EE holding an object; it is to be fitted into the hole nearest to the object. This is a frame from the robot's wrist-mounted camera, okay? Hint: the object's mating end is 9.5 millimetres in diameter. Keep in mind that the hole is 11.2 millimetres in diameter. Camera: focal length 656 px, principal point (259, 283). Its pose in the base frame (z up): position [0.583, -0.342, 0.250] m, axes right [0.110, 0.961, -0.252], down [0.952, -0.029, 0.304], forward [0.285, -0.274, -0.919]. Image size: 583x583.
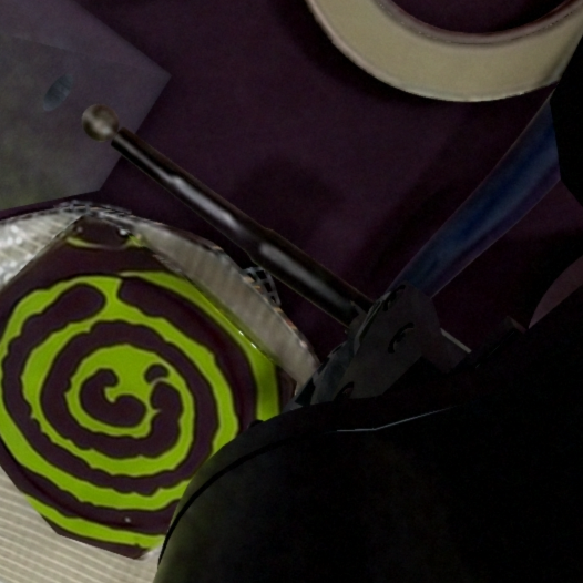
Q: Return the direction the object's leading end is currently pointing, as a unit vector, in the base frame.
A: [-0.69, -0.70, 0.21]
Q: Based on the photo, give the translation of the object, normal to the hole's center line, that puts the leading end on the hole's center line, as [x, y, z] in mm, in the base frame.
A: [-0.5, 0.4, 2.8]
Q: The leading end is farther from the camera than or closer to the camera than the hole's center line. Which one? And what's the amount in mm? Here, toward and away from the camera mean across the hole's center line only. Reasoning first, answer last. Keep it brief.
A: Leading end at (85, 111), hole at (58, 92)
Gap along the axis ≈ 7.2 mm
Pushed straight in, it lands at (63, 94)
Its miss has a component of 4.9 px farther from the camera
Scale that way ≈ 1.68 px/mm
Offset = 4.9 / 1.68 = 2.9 mm
Final answer: 2.9 mm farther
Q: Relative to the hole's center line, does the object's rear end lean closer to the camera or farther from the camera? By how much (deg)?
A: 12° farther
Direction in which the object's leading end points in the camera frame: [-0.80, -0.57, -0.19]
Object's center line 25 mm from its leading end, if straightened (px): (161, 170)
